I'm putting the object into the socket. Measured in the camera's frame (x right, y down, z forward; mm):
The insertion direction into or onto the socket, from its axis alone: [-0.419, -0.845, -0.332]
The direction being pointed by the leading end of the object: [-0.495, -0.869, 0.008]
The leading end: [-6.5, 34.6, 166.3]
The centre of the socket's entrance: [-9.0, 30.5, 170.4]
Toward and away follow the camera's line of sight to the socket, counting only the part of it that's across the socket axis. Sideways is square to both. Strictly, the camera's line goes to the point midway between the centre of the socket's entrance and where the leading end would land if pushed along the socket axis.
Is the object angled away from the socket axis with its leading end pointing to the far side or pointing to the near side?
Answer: Far side
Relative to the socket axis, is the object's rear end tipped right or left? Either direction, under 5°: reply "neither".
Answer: neither
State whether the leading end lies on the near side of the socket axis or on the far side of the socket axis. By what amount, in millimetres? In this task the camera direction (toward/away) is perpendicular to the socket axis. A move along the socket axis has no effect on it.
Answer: 5.4 mm to the near side
